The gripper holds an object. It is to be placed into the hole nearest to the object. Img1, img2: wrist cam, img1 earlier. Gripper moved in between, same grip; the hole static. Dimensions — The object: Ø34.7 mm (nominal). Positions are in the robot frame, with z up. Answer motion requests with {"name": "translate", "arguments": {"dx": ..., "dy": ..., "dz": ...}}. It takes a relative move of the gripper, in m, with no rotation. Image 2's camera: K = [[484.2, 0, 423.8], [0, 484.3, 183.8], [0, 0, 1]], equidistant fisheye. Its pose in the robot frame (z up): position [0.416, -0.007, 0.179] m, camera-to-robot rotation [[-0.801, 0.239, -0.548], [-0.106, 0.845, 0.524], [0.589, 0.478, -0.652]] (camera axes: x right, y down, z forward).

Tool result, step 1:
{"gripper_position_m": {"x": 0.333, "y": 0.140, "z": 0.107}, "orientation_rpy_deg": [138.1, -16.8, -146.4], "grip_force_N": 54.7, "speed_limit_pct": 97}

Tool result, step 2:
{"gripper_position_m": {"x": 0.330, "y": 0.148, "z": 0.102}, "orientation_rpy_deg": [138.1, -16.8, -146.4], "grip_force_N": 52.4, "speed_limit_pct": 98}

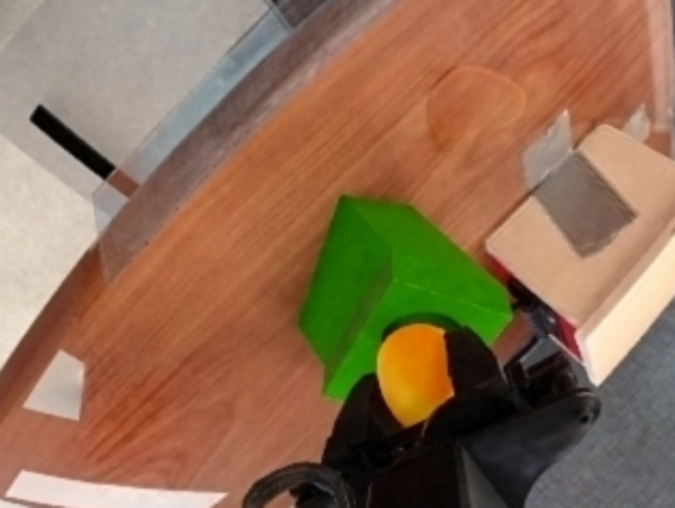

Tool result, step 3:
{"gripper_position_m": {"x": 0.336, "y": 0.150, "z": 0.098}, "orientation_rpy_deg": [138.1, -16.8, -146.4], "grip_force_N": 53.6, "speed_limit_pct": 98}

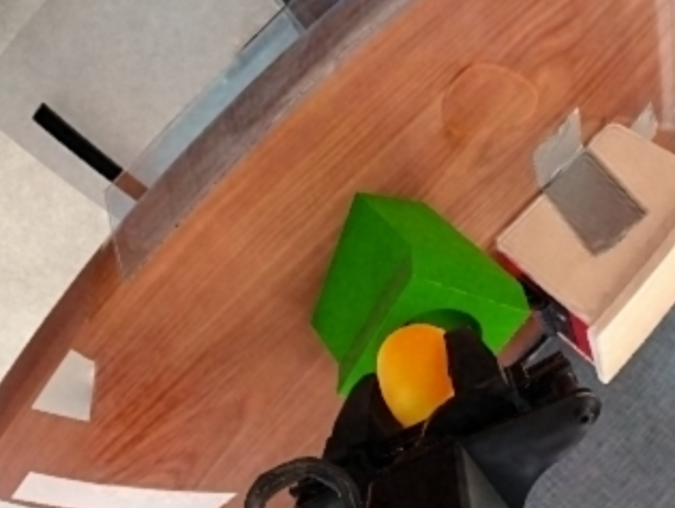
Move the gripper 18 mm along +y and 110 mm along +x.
{"name": "translate", "arguments": {"dx": 0.110, "dy": 0.018, "dz": 0.000}}

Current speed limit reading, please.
98%
